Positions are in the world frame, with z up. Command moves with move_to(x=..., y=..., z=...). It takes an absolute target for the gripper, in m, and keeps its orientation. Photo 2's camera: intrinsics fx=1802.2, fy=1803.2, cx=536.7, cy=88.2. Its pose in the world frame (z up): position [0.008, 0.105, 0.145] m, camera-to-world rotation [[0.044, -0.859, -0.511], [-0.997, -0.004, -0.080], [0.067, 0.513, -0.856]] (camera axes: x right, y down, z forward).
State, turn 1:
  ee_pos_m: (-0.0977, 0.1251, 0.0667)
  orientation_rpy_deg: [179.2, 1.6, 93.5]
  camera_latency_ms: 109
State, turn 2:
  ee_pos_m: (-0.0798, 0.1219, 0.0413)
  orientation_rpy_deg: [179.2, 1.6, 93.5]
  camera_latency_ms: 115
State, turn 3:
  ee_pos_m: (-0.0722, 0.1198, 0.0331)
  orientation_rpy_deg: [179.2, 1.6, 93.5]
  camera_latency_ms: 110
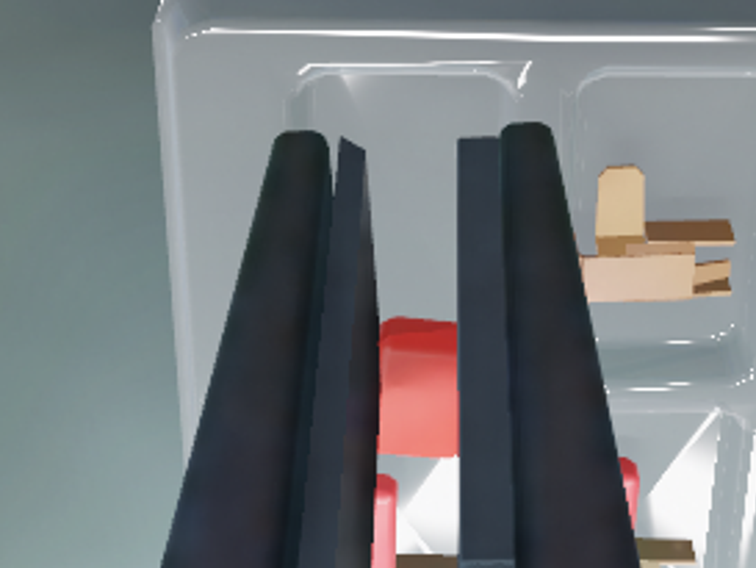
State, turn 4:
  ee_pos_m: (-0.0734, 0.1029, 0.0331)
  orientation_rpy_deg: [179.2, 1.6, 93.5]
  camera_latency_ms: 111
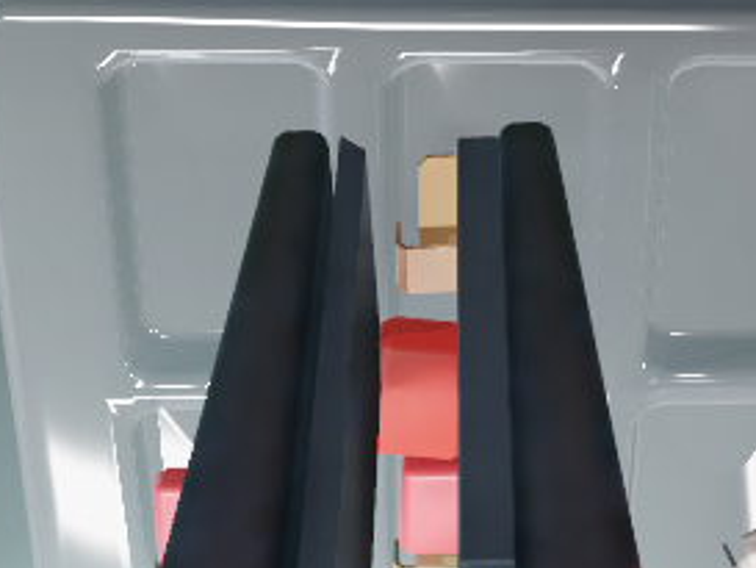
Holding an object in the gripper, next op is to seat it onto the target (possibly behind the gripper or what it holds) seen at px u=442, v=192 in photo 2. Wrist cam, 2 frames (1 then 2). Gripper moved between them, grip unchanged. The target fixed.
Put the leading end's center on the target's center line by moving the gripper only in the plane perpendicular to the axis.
move_to(x=-0.0750, y=0.1006, z=0.0331)
